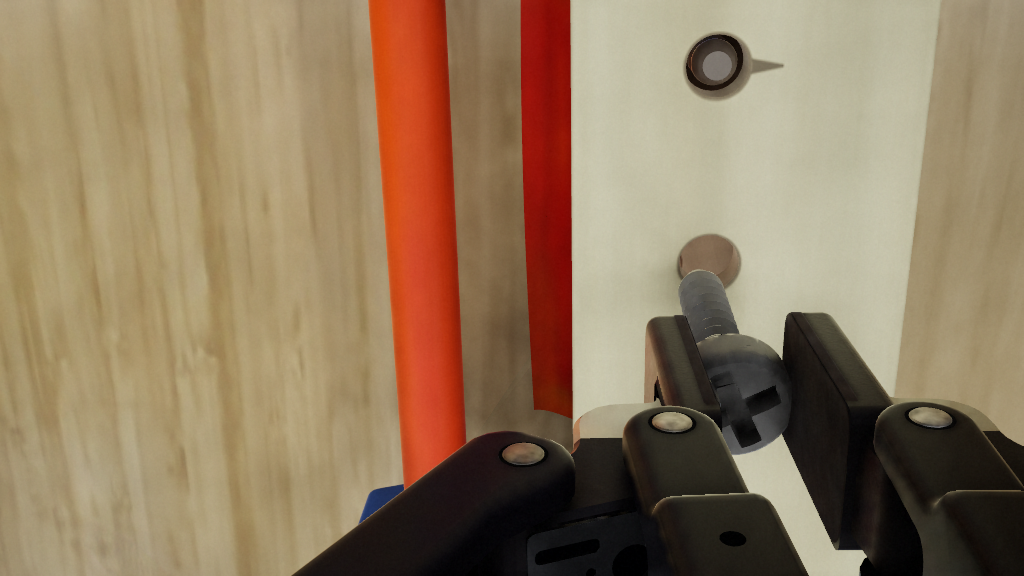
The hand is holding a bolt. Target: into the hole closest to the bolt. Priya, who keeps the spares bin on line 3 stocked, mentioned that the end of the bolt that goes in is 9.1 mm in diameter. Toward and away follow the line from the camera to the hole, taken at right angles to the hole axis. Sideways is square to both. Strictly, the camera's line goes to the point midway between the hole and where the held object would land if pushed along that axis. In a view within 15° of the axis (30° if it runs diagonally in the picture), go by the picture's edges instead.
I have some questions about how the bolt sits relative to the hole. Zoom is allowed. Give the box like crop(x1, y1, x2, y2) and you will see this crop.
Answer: crop(610, 180, 800, 370)
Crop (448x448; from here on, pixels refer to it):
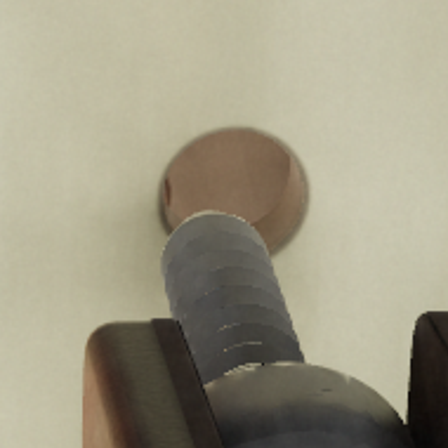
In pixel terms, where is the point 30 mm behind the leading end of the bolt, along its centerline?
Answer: (255, 404)
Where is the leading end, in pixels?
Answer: (207, 240)
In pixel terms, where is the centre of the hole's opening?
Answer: (233, 198)
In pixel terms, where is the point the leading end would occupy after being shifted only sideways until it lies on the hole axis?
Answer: (236, 206)
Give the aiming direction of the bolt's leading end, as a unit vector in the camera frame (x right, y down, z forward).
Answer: [0.04, -0.42, 0.91]
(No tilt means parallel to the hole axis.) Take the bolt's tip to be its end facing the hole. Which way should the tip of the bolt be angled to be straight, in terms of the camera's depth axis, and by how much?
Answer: Away from the camera, 4.0°
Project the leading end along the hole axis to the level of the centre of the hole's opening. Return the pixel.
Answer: (204, 231)
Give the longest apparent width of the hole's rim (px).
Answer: 142 px
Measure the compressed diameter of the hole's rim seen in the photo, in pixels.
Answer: 129 px
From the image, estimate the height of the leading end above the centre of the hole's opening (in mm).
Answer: 2 mm
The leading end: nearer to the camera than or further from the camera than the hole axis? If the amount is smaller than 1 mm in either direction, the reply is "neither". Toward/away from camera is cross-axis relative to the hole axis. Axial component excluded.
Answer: further
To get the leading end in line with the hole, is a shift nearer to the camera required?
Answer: yes
